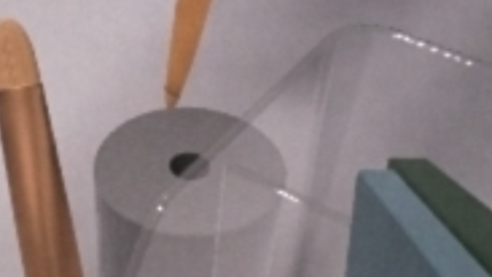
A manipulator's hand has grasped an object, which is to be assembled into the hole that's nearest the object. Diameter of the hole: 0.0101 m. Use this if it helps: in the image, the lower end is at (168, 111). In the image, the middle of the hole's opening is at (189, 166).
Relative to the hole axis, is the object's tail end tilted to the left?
No
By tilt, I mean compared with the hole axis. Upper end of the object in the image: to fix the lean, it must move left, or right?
left
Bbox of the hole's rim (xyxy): [168, 152, 210, 180]
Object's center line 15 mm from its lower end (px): (180, 59)
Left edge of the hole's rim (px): (168, 164)
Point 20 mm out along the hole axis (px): (195, 99)
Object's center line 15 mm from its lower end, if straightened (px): (171, 55)
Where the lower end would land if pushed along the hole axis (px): (165, 169)
